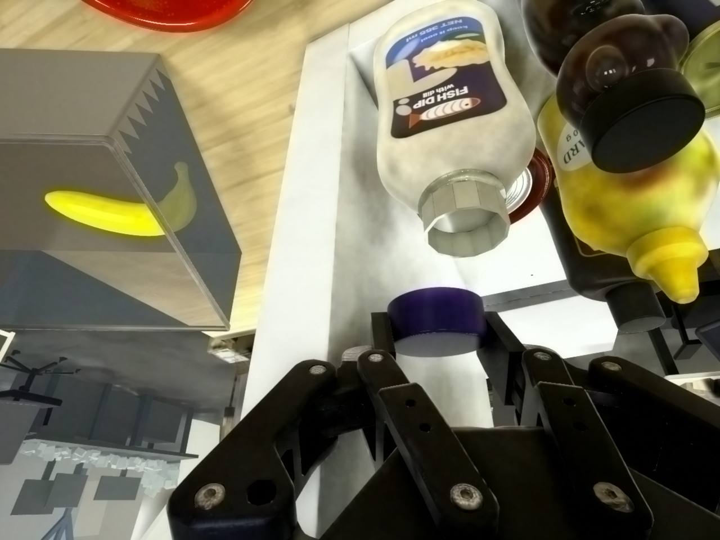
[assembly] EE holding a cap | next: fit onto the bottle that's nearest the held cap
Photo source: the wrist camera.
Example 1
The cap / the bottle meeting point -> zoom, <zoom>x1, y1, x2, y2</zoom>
<zoom>290, 160, 580, 450</zoom>
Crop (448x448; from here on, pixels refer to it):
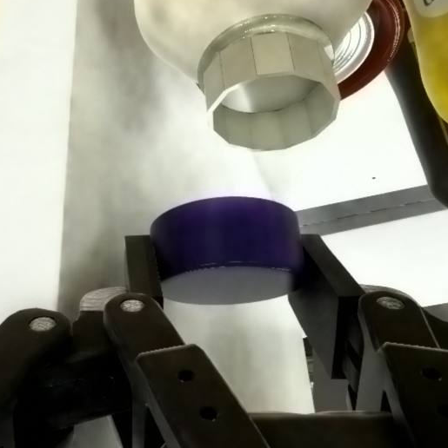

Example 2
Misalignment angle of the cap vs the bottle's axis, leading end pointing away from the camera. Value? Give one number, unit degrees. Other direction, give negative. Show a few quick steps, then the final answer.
If it were straight, the cap would be seen about 63° from end-on
It's seen about 70° from end-on
Its rear end leans 70 - 63 = 7° away from the camera, so its leading end points towards the camera
Final answer: -7

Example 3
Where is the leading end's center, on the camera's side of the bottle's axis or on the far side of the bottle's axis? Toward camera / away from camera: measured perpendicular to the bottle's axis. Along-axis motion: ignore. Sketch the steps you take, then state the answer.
Leading end at [221, 225], bottle at [272, 115]
Gap along the axis ≈ 26.6 mm
Pushed straight on, it lands at [212, 146]
Its miss has a component of 21.8 px away from the camera
Scale that way ≈ 2.0 px/mm
Offset = 21.8 / 2.0 = 10.9 mm
Final answer: Far side
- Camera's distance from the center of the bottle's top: 17.2 cm
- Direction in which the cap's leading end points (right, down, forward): [-0.01, -0.90, 0.44]
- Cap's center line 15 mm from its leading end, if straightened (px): [226, 276]
